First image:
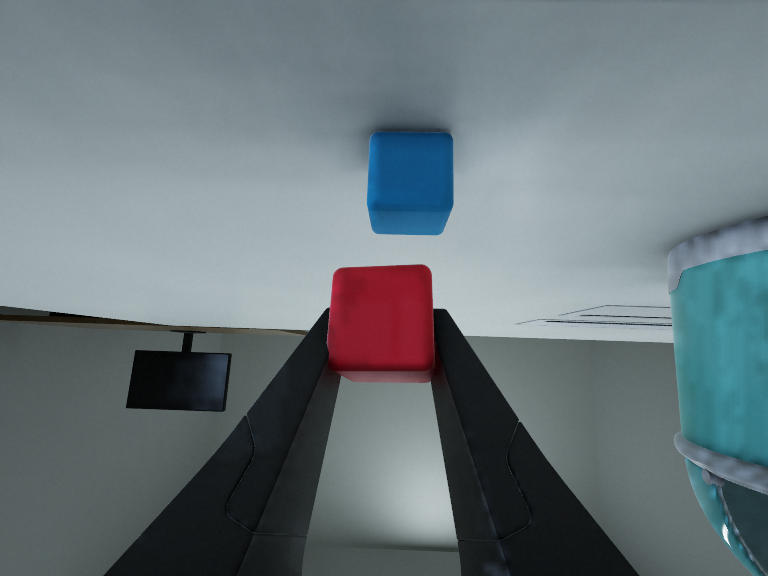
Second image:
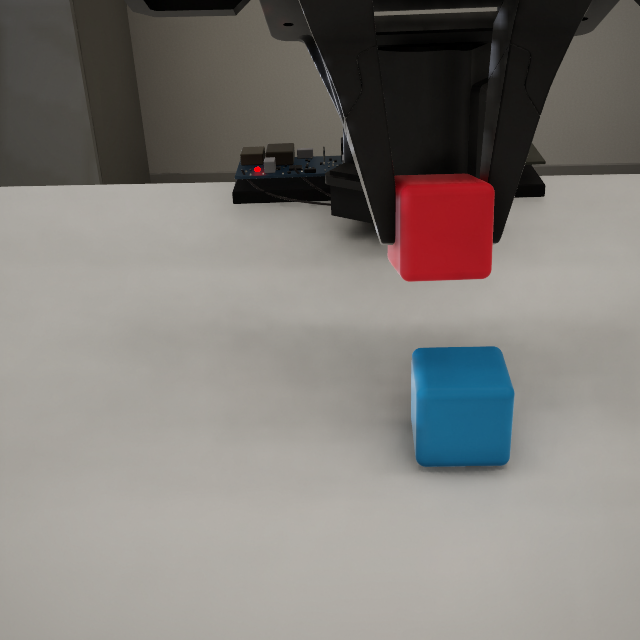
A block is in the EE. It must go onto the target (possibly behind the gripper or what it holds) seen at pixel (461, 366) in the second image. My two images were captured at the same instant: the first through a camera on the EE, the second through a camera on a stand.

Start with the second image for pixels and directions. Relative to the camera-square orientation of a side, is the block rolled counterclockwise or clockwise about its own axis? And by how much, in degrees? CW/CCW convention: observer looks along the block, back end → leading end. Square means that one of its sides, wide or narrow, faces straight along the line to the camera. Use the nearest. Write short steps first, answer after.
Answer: Across its leading end, its midline runs from (394, 273) to (479, 270)
Square to the camera, that would run from (394, 271) to (481, 272)
So it's rolled about 12° counterclockwise
Answer: counterclockwise, 12°
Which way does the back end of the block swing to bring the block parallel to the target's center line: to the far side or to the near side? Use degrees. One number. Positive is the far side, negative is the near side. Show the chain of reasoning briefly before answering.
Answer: Leading end at (437, 271)
20 mm back along its center line: (438, 200)
If it were straight, that would be at (439, 204)
The difference has a component of 5.1 px to the far side
At about 1.26 px/mm, that's 5.1 / 1.26 = 4.0 mm
Its back end leans asin(4.0 / 20) = 12° that way, so its leading end points to the near side
Answer: -12
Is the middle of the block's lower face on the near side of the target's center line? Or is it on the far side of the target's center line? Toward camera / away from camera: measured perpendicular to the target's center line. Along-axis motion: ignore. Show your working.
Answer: The second image: leading end at (437, 271), target at (461, 366)
The first image: leading end at (387, 282), target at (408, 224)
Let g be the gap along the axis, d the offset away from the second image's camera, and s the offset to the right in the second image
s ≈ -7.5 mm
In the second image it looks 26.2 mm out along the axis: 0.86 g + 0.51 d + 0.01 s = 26.2
In the first image it looks 16.3 mm out along the axis: 0.93 g - 0.36 d + 0.05 s = 16.3
Solving: g = 22.9 mm, d = 12.9 mm
Answer: far side
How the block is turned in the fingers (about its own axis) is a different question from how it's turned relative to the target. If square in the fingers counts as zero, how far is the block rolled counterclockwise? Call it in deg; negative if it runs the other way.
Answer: 7
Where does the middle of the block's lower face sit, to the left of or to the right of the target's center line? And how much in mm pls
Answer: left, 7.5 mm
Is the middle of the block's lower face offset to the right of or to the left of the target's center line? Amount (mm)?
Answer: left, 7.5 mm
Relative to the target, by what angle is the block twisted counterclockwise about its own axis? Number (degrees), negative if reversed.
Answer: 7
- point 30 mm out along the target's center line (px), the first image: (406, 313)
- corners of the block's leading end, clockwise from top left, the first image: (332, 264), (430, 260), (431, 297), (355, 299)
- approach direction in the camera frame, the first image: [0.03, -0.98, 0.18]
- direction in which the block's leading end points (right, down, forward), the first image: [0.03, -0.93, 0.38]
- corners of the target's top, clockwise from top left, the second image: (413, 345), (500, 343), (514, 388), (419, 390)
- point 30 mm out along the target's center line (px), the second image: (465, 268)
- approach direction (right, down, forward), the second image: [0.04, 0.89, 0.46]
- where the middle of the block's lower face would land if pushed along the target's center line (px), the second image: (435, 342)
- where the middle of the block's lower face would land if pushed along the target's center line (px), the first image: (389, 206)
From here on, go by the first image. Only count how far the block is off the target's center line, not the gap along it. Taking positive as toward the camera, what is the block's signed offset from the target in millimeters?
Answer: +13.7 mm
